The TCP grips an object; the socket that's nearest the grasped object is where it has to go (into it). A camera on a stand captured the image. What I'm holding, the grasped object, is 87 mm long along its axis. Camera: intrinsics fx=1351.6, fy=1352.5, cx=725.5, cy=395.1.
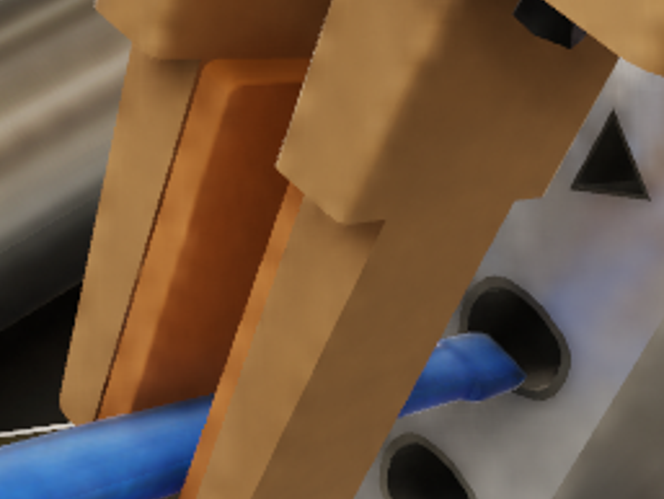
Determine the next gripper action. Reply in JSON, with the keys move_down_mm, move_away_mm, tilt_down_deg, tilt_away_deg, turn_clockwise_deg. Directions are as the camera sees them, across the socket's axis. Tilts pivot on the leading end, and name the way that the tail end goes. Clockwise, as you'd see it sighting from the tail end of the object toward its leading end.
{"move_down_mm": -1.4, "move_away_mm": -1.1, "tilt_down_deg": -1, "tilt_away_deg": -2, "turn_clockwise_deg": 0}
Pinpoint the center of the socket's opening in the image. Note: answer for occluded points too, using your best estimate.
(513, 341)
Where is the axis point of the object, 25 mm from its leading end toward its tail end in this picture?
(335, 405)
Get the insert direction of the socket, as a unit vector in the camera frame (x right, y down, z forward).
[0.48, -0.19, 0.85]
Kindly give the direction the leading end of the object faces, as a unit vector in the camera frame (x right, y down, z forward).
[0.50, -0.21, 0.84]
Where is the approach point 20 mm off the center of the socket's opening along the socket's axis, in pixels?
(384, 373)
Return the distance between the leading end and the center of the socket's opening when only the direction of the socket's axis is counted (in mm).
0
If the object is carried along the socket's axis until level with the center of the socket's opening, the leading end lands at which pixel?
(509, 355)
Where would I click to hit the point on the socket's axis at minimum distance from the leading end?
(510, 342)
